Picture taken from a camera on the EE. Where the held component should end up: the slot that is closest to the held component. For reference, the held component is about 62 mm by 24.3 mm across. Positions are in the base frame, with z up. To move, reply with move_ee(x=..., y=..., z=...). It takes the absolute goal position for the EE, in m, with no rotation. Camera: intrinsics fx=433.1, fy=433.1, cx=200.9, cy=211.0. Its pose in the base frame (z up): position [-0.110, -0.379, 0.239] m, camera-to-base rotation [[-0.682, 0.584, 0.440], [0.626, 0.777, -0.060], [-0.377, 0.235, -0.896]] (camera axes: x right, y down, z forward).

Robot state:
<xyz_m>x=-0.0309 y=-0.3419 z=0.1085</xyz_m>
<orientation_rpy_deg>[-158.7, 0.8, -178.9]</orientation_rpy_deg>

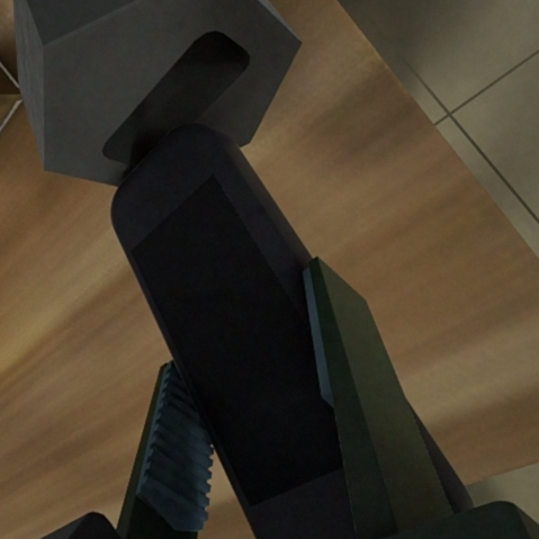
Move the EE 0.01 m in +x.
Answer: move_ee(x=-0.0209, y=-0.3419, z=0.1085)
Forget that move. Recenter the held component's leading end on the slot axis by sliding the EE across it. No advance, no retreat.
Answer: move_ee(x=-0.0546, y=-0.3469, z=0.1185)
